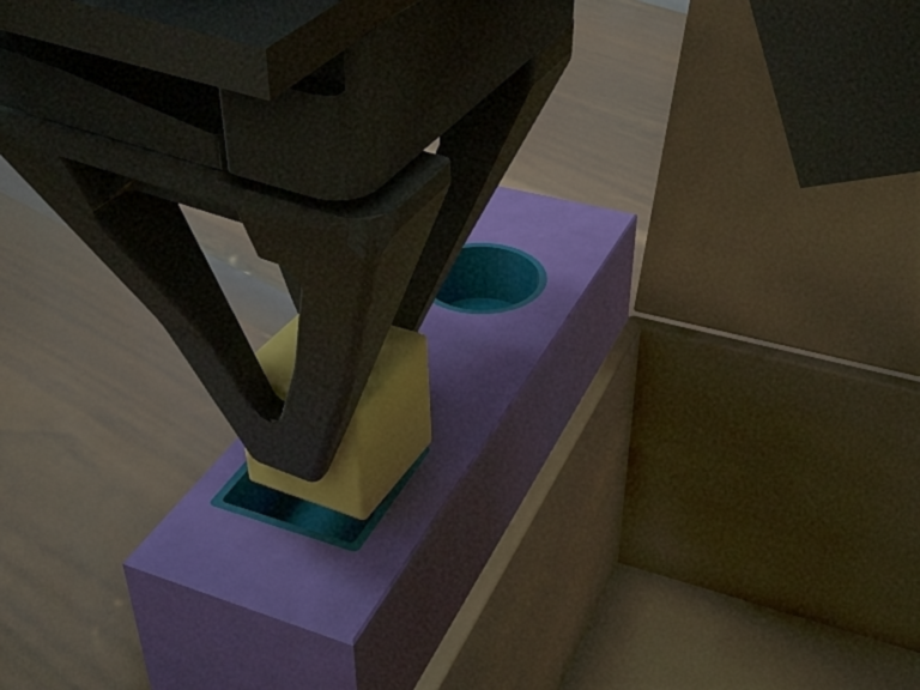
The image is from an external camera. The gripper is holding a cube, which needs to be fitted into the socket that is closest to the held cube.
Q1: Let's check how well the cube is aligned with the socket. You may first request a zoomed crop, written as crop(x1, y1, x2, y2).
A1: crop(140, 270, 530, 660)
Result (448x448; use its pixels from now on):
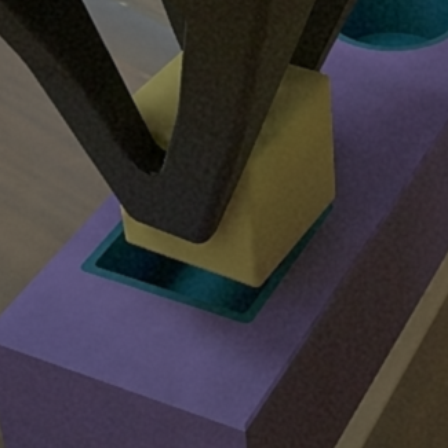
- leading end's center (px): [232, 220]
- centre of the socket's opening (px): [210, 236]
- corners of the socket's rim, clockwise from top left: [179, 166], [322, 207], [244, 314], [92, 265]
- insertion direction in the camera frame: [0.00, 0.81, 0.58]
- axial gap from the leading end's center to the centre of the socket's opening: 3.6 mm
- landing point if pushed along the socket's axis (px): [233, 236]

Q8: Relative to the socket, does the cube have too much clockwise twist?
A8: Yes.

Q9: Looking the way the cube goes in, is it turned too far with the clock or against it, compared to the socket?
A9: With it

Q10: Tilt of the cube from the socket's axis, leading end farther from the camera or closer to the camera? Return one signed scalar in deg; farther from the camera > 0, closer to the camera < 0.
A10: -1

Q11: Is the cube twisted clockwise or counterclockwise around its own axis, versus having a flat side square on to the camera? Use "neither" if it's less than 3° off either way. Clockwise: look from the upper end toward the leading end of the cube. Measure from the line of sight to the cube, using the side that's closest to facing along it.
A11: clockwise
